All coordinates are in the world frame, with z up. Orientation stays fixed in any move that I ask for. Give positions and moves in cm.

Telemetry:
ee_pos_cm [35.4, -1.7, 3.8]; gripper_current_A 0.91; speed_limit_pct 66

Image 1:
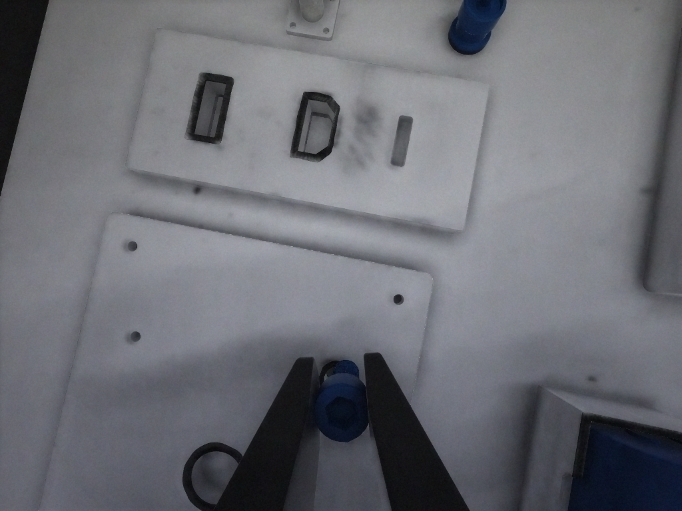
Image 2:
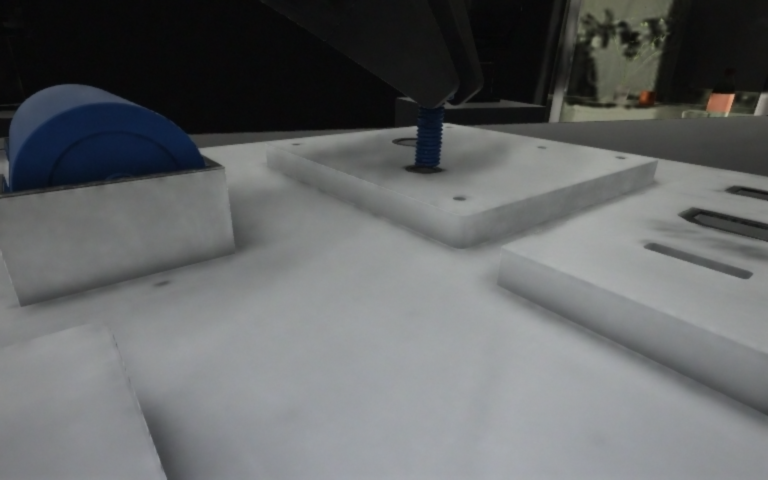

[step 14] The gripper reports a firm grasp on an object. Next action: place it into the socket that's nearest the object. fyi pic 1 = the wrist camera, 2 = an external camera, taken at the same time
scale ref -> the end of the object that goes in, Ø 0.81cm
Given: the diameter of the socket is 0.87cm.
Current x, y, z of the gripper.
[35.4, -1.7, 3.8]
